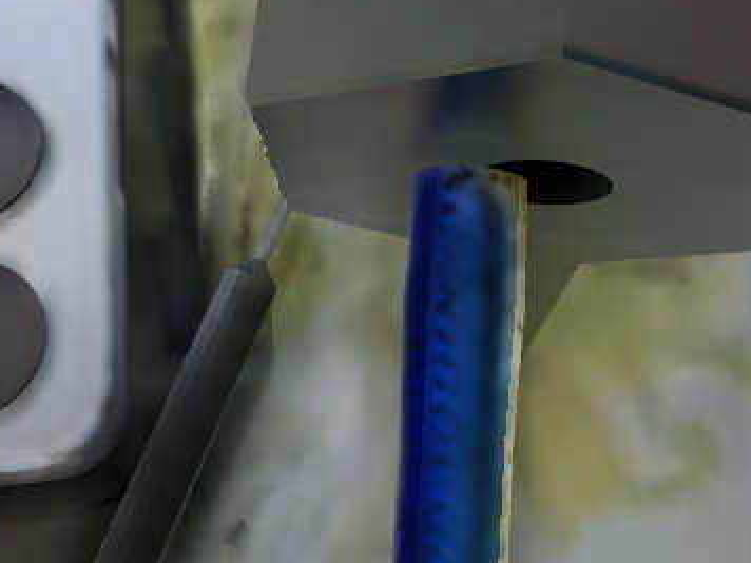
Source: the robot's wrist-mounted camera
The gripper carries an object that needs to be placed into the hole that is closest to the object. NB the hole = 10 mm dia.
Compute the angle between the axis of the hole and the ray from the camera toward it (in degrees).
71
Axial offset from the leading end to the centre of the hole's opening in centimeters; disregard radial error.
0.13 cm
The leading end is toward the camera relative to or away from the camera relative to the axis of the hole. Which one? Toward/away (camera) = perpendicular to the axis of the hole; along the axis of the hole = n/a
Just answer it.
toward
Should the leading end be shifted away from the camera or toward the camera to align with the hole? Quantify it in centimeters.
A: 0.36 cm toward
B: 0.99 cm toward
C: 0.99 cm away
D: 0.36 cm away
D
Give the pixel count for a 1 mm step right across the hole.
13.9
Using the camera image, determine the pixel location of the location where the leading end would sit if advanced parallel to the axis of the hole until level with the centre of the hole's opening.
(471, 162)
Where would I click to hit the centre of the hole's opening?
(543, 183)
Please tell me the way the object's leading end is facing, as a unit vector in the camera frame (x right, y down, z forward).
[0.08, -0.94, 0.33]
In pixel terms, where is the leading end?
(470, 180)
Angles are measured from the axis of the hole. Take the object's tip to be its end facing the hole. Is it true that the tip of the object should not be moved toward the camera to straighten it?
Yes
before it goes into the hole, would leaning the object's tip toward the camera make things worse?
yes
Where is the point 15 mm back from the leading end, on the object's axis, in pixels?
(458, 398)
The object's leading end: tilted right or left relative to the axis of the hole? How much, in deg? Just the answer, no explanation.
1° left
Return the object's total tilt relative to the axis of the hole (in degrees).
5
